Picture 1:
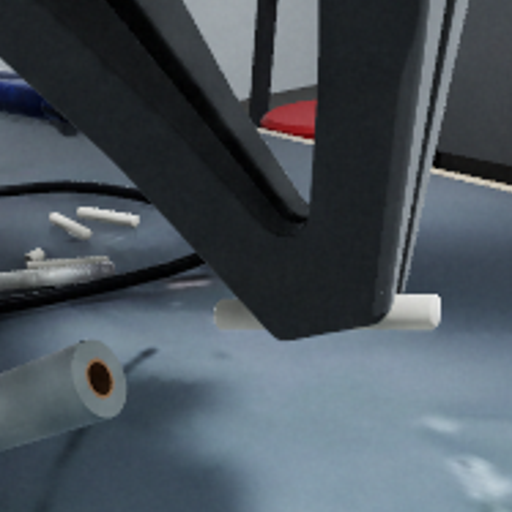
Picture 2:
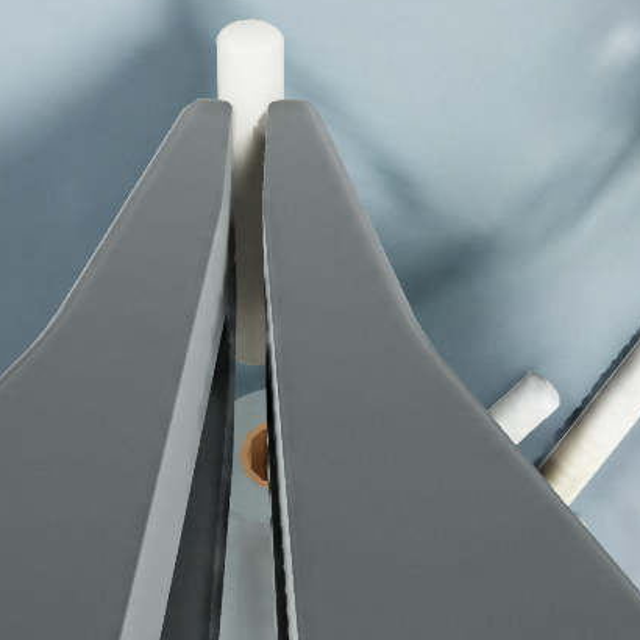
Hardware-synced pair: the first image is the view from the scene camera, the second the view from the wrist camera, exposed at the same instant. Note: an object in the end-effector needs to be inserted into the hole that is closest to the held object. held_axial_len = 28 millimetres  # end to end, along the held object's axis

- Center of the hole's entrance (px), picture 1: (100, 378)
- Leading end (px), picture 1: (219, 314)
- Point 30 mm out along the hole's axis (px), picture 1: (267, 320)
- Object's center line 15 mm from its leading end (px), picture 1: (327, 313)
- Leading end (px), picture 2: (254, 350)
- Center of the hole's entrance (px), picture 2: (279, 454)
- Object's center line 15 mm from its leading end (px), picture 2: (252, 189)
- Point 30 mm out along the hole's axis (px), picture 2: (282, 268)
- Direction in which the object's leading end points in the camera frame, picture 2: [0.00, 0.84, 0.54]
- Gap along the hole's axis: 22.7 mm
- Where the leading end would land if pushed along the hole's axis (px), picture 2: (255, 482)
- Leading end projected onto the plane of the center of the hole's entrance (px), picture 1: (99, 359)
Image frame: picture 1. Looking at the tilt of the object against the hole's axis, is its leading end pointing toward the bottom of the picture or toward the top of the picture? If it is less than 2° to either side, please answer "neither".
Up
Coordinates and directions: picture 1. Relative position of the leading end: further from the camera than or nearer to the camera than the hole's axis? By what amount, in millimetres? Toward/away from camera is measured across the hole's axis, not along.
1.5 mm further
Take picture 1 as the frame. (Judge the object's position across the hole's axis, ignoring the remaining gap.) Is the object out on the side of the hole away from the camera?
Yes
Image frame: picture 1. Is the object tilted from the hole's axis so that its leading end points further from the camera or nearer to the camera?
Nearer
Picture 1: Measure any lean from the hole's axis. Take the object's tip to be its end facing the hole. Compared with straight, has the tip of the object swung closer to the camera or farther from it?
closer
